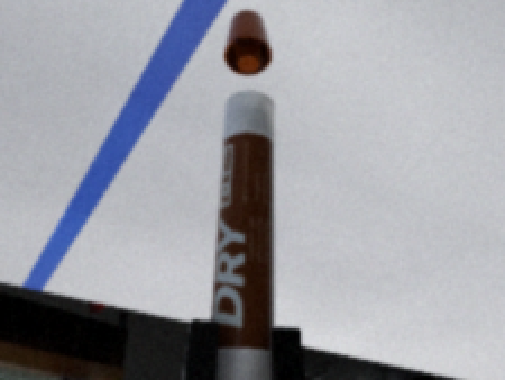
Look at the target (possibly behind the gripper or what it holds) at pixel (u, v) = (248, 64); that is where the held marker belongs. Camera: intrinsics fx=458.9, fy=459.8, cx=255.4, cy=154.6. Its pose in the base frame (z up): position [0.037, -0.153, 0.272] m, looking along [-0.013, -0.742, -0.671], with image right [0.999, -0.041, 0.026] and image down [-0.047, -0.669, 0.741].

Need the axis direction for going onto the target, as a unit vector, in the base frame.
[0.00, 0.00, -1.00]
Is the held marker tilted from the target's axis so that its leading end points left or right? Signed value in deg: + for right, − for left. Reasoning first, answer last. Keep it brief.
Leading end at (249, 105)
50 mm back along its center line: (245, 239)
If it were straight, that would be at (253, 224)
The difference has a component of 8.0 px left
At about 3.43 px/mm, that's 8.0 / 3.43 = 2.3 mm
Its tail end leans asin(2.3 / 50) = 3° that way, so its leading end points right
Answer: +3
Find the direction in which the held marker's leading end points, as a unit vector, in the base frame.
[0.05, 0.19, -0.98]
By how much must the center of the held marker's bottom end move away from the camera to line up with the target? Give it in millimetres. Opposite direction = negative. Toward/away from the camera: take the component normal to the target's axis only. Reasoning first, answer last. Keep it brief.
Leading end at (249, 105), target at (248, 64)
Gap along the axis ≈ 24.1 mm
Pushed straight on, it lands at (248, 64)
Its miss has a component of 0.2 px toward the camera
Scale that way ≈ 2.09 px/mm
Offset = 0.2 / 2.09 = 0.1 mm
Answer: +0.1
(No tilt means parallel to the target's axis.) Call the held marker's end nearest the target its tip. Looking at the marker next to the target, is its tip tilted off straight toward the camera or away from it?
Its tip is tilted off toward the camera.
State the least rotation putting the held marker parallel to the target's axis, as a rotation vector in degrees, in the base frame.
[-11, 3, 0]
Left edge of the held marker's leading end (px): (225, 105)
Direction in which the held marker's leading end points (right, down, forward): [0.02, -0.86, 0.51]
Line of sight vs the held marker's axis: 53 deg
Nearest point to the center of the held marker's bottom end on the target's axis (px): (249, 106)
